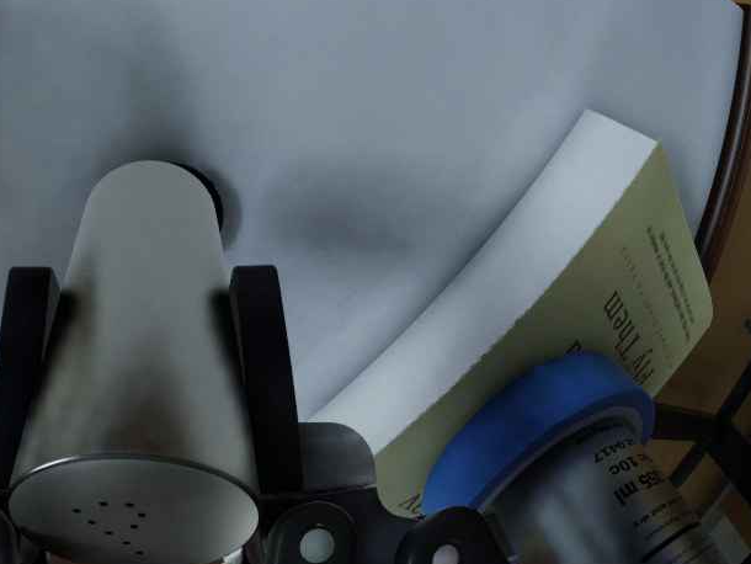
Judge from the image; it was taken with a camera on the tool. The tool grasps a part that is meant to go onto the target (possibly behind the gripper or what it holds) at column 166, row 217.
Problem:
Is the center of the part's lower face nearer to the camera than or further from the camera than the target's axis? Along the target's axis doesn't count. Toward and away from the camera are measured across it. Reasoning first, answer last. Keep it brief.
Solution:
Leading end at [150, 221], target at [166, 217]
Gap along the axis ≈ 22.5 mm
Pushed straight on, it lands at [151, 191]
Its miss has a component of 26.6 px nearer to the camera
Scale that way ≈ 3.33 px/mm
Offset = 26.6 / 3.33 = 8.0 mm
Final answer: nearer
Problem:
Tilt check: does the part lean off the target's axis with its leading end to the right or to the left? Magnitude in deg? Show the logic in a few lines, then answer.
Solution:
Leading end at [150, 221]
50 mm back along its center line: [142, 373]
If it were straight, that would be at [145, 345]
The difference has a component of 4.2 px to the left
At about 6.42 px/mm, that's 4.2 / 6.42 = 0.7 mm
Its tail end leans asin(0.7 / 50) = 1° that way, so its leading end points to the right
Final answer: right, 1°
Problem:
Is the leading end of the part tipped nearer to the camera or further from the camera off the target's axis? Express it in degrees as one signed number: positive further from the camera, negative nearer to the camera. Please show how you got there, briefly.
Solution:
If it were straight, the part would be seen about 22° from end-on
It's seen about 29° from end-on
Its tail end leans 29 - 22 = 7° further from the camera, so its leading end points nearer to the camera
Final answer: -7
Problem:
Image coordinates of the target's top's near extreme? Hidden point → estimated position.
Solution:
[166, 161]
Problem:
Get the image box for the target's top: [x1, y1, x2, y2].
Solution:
[108, 162, 223, 268]
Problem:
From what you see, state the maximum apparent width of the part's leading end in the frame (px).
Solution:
131 px
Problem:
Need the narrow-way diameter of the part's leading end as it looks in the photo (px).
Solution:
115 px
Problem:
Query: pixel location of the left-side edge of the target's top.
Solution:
[108, 218]
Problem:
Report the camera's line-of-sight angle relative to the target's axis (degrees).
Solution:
22°
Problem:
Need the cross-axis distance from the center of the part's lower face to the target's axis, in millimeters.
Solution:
9.0 mm
